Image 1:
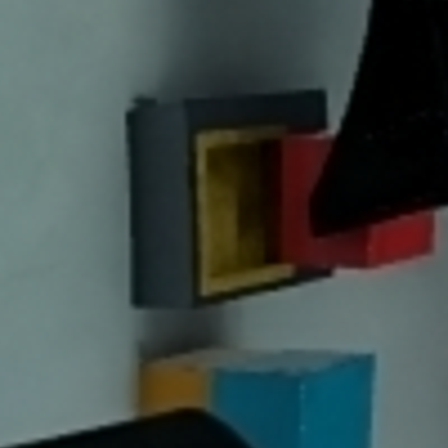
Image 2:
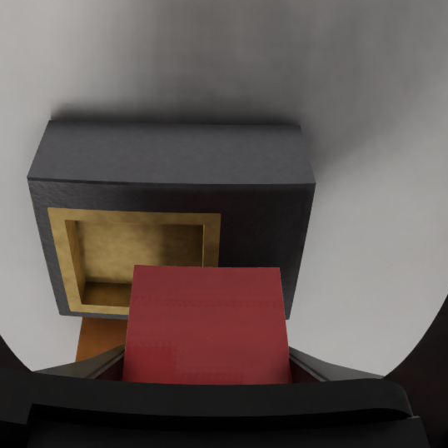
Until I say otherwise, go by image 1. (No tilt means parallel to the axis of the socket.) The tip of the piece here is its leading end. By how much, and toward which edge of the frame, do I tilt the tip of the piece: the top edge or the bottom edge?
4° toward the bottom edge
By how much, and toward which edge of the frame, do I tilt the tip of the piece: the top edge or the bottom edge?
4° toward the bottom edge
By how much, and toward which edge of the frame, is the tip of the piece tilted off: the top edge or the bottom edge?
4° toward the top edge
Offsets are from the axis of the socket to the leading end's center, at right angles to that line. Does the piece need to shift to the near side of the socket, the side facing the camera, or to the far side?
near
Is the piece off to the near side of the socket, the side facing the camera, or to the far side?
far
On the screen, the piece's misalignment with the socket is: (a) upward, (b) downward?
(a) upward
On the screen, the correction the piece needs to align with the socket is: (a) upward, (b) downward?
(b) downward
